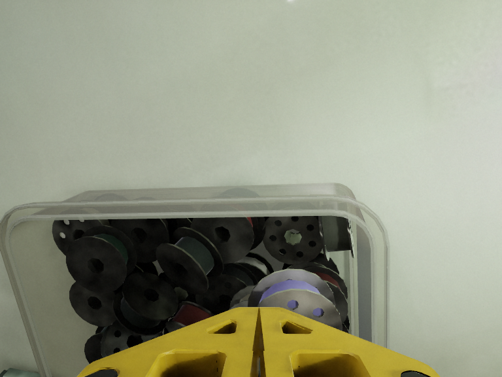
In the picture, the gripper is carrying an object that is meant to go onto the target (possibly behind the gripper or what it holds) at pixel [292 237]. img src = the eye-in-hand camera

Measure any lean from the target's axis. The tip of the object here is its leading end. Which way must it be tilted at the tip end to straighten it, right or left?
right
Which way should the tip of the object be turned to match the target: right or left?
Right
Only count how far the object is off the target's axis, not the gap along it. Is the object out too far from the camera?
No
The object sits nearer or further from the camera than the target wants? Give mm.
Nearer, 4 mm.
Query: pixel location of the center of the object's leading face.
(291,307)
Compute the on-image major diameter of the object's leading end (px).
88 px
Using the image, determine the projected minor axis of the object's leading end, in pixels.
74 px
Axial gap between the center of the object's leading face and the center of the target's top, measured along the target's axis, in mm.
44 mm
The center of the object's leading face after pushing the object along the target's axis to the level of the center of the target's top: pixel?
(304,228)
